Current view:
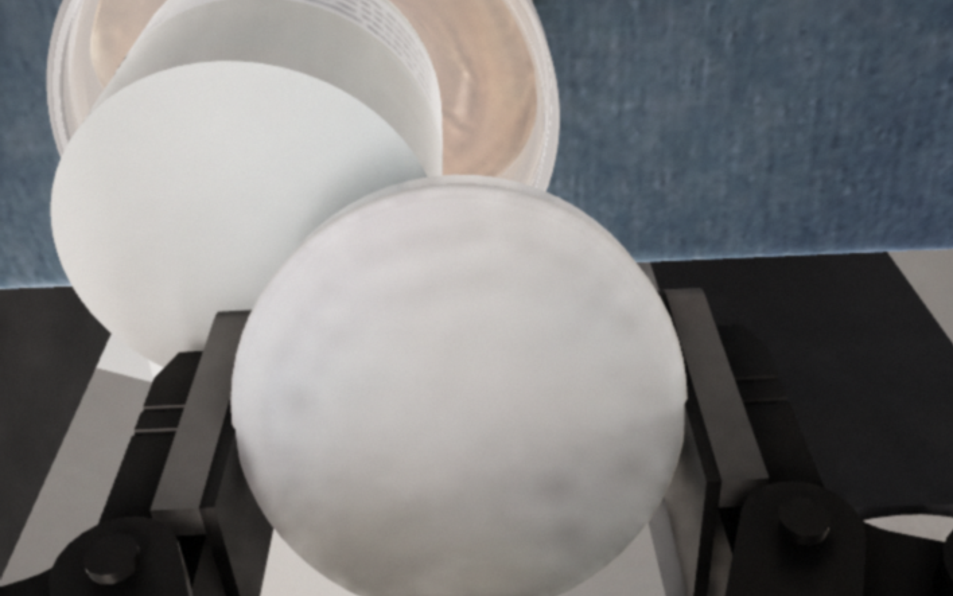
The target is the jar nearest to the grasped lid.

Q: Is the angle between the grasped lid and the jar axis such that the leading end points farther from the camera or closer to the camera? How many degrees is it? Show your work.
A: If it were straight, the grasped lid would be seen about 39° from end-on
It's seen about 18° from end-on
Its rear end leans 39 - 18 = 21° closer to the camera, so its leading end points farther from the camera
Answer: Farther, 21°
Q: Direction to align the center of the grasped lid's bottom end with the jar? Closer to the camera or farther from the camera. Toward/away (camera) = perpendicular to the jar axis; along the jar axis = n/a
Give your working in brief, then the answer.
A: Leading end at [462, 385], jar at [251, 243]
Gap along the axis ≈ 14.0 mm
Pushed straight on, it lands at [459, 319]
Its miss has a component of 53.3 px farther from the camera
Scale that way ≈ 6.41 px/mm
Offset = 53.3 / 6.41 = 8.3 mm
Answer: Closer
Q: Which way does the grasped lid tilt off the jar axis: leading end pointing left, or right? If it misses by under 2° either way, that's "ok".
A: Right
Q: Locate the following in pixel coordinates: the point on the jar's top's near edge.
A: [259, 61]
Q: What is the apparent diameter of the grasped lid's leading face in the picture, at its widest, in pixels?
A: 423 px
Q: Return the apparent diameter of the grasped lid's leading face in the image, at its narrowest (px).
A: 402 px
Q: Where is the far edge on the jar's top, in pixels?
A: [245, 392]
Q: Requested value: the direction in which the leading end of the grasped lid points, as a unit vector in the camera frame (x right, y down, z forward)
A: [-0.04, -0.21, 0.98]
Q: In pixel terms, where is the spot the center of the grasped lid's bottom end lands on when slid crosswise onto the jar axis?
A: [233, 306]
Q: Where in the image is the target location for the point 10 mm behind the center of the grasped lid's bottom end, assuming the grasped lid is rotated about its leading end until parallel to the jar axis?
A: [464, 440]
